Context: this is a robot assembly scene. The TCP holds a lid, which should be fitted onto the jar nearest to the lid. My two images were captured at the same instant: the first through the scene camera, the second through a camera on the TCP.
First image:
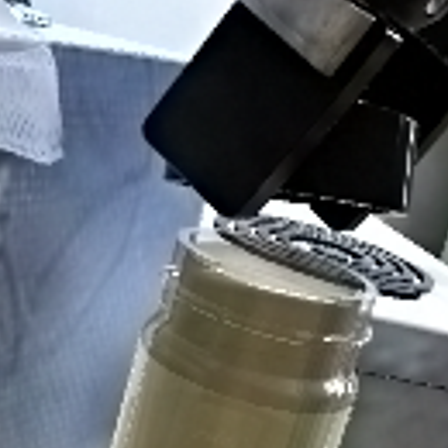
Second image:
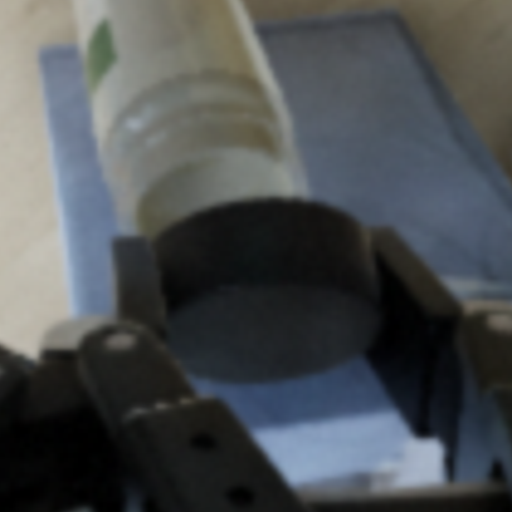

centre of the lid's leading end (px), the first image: (286, 198)
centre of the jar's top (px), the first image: (278, 260)
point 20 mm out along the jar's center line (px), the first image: (309, 150)
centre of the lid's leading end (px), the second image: (254, 260)
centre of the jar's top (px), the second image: (216, 218)
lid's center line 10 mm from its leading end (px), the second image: (261, 309)
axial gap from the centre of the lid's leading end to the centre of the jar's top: 11.6 mm
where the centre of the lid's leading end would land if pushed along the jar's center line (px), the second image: (240, 215)
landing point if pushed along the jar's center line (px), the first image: (268, 262)
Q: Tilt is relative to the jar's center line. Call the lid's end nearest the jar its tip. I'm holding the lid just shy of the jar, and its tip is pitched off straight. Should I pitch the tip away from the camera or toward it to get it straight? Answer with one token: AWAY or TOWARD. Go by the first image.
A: AWAY
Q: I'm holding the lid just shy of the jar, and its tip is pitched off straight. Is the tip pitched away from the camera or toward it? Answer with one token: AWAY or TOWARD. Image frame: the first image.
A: TOWARD
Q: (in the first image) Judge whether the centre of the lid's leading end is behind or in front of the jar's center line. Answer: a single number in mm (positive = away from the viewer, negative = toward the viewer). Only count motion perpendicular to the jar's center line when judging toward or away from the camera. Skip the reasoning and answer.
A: -4.3
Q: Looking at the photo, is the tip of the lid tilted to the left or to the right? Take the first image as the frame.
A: To the right.
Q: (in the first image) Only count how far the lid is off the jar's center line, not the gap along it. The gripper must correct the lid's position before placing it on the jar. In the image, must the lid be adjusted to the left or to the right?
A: To the right
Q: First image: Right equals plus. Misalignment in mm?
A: -1.6 mm
